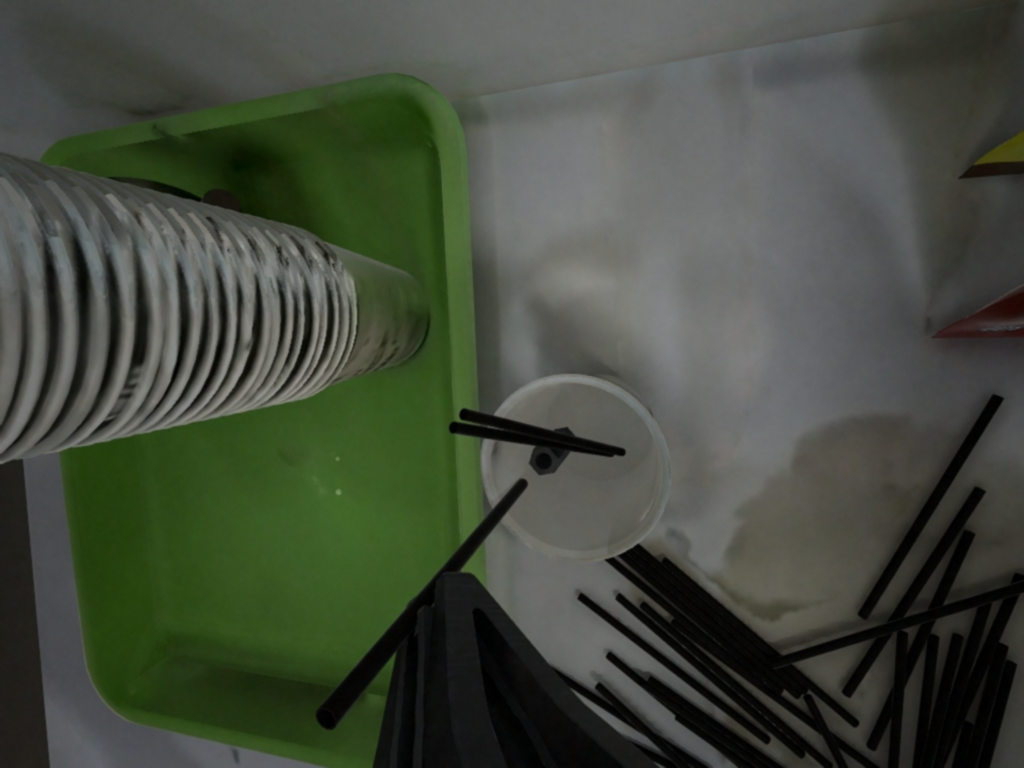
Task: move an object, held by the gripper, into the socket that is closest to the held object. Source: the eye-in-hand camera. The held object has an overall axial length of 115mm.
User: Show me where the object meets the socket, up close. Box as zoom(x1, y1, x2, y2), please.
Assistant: zoom(480, 430, 580, 530)
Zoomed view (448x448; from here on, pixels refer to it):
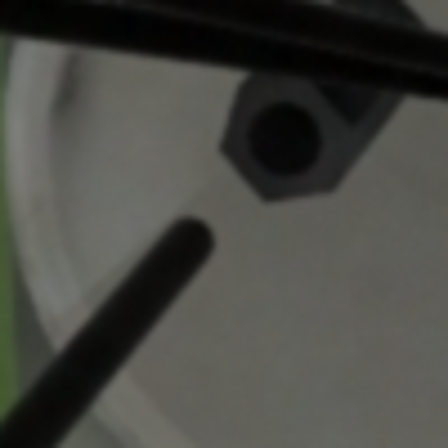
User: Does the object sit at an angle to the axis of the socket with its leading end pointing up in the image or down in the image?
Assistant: Up
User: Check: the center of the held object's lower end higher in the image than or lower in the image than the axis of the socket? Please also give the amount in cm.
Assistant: 0.0 cm
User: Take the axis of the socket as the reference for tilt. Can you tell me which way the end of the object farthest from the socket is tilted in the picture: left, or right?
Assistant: Left
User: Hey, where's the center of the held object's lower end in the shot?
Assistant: (190, 240)
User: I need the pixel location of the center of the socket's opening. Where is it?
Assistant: (284, 139)
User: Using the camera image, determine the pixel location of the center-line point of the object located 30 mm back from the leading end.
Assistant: (69, 384)
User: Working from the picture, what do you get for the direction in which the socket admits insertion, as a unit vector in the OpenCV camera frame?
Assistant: [0.28, -0.10, 0.95]
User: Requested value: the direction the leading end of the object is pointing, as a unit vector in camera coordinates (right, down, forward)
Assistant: [0.31, -0.17, 0.94]
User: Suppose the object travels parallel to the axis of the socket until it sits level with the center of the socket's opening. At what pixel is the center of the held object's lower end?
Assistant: (284, 138)
